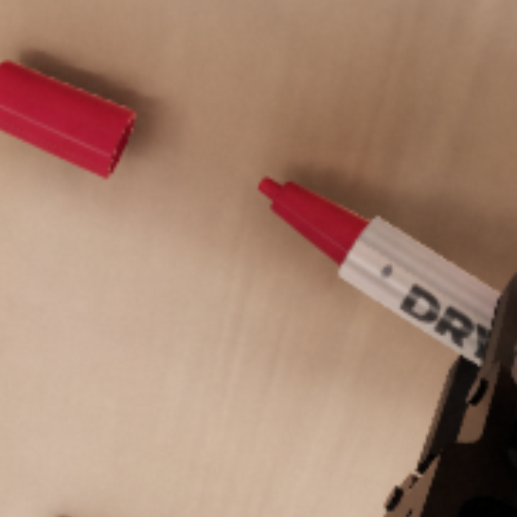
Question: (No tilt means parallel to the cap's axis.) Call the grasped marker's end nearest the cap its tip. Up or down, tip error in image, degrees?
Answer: Up 12°
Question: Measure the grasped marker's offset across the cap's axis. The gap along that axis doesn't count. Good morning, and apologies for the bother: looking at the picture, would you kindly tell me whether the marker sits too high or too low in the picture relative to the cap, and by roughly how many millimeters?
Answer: Too high, by 4 mm
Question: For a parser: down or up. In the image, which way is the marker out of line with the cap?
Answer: up
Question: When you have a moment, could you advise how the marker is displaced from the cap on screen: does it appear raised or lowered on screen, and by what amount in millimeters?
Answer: Raised, 4 mm
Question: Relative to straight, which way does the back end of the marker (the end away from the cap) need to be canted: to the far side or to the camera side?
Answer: Far side
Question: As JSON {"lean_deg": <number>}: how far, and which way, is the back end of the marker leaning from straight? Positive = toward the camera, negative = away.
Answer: {"lean_deg": 17}
